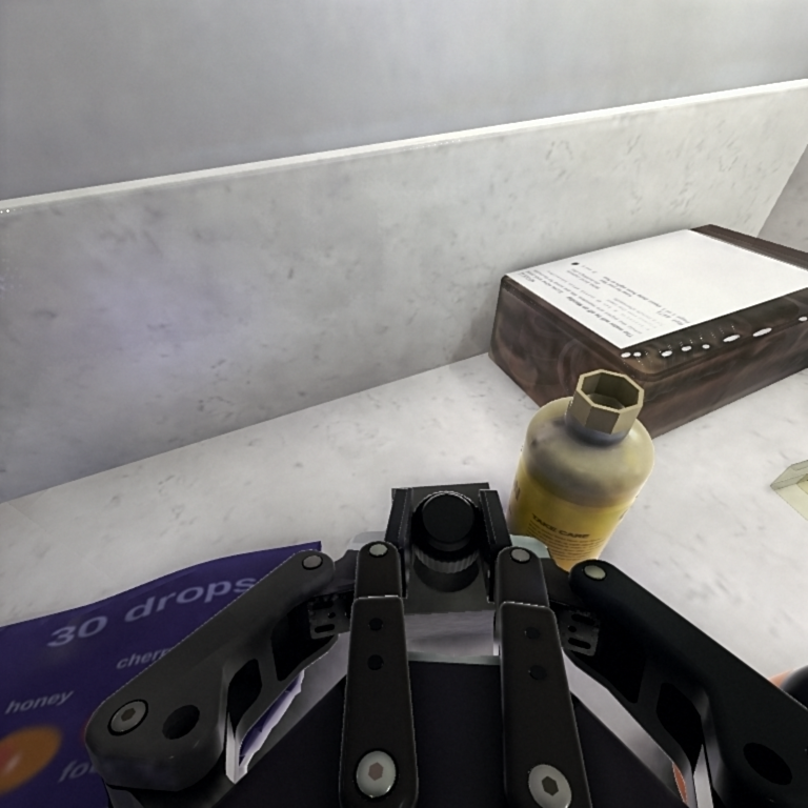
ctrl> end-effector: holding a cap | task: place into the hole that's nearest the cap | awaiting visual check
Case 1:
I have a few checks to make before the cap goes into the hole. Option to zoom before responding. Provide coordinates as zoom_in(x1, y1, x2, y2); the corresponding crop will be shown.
zoom_in(370, 470, 520, 620)
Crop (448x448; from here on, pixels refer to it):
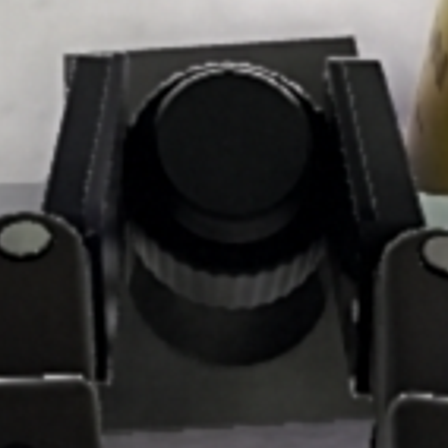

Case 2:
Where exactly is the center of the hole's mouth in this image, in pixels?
[227, 260]

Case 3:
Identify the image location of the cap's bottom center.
[228, 200]

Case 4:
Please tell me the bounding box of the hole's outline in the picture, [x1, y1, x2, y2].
[125, 167, 332, 365]

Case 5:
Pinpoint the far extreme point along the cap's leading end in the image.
[233, 102]

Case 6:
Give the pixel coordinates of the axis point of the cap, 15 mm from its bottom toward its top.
[230, 157]

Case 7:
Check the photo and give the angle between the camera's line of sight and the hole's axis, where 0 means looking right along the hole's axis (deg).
25

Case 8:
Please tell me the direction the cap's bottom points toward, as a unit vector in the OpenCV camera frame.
[0.07, 0.61, 0.79]

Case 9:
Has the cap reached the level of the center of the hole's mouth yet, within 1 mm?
no

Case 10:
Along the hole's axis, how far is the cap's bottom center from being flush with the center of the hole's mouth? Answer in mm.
21 mm

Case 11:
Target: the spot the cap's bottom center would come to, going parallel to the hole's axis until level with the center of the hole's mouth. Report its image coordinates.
[224, 274]

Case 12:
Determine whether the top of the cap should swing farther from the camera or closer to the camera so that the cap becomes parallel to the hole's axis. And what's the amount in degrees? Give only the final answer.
8° farther

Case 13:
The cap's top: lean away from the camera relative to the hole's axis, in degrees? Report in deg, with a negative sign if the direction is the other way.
-8

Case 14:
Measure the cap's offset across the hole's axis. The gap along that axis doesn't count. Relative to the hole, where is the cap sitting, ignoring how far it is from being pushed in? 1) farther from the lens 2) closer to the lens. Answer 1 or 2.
2

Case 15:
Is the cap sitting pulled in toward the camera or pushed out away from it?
Pulled in toward the camera, 2 mm.

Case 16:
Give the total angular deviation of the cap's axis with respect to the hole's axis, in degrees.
8
